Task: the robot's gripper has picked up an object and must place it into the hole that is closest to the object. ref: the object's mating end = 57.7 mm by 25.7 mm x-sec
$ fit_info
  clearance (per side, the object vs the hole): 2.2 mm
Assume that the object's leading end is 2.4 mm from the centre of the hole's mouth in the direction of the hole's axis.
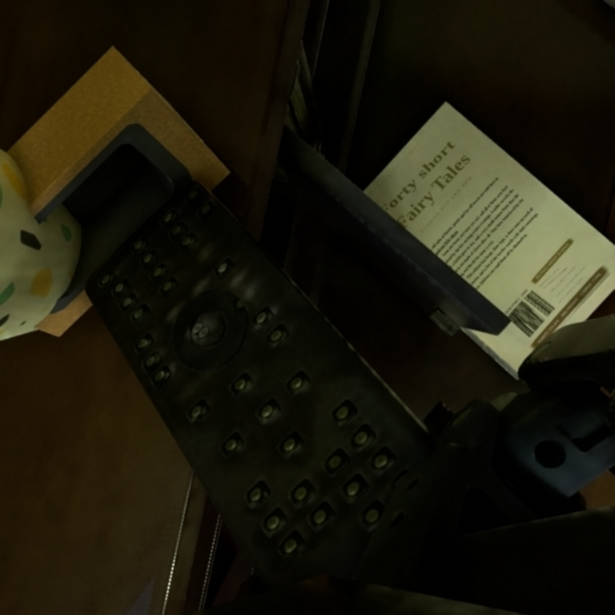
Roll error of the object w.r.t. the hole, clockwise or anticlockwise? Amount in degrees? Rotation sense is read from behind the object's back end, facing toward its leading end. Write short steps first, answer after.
Across its leading end, its midline runs from (104, 291) to (205, 193)
Matched to the hole, that would run from (105, 292) to (204, 193)
So it's rolled about 1° clockwise
Answer: clockwise, 1°

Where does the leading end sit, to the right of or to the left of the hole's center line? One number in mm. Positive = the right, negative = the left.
15.8

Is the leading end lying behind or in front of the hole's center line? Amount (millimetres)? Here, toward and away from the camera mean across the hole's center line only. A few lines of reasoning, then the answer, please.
Leading end at (154, 242), hole at (90, 227)
Gap along the axis ≈ 2.4 mm
Pushed straight in, it lands at (151, 239)
Its miss has a component of 41.2 px away from the viewer
Scale that way ≈ 2.08 px/mm
Offset = 41.2 / 2.08 = 19.8 mm
Answer: behind, 19.8 mm

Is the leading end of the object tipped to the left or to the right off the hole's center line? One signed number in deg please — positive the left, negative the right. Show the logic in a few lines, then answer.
Leading end at (154, 242)
50 mm back along its center line: (221, 331)
If it were straight, that would be at (218, 333)
The difference has a component of 3.1 px to the right
At about 3.03 px/mm, that's 3.1 / 3.03 = 1.0 mm
Its back end leans asin(1.0 / 50) = 1° that way, so its leading end points to the left
Answer: 1

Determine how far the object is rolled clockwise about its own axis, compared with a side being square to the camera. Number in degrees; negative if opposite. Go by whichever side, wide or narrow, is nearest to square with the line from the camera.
-12

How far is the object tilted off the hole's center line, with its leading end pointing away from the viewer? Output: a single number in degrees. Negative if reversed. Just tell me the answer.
0

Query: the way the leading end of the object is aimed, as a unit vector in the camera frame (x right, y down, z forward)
[-0.58, -0.65, 0.50]
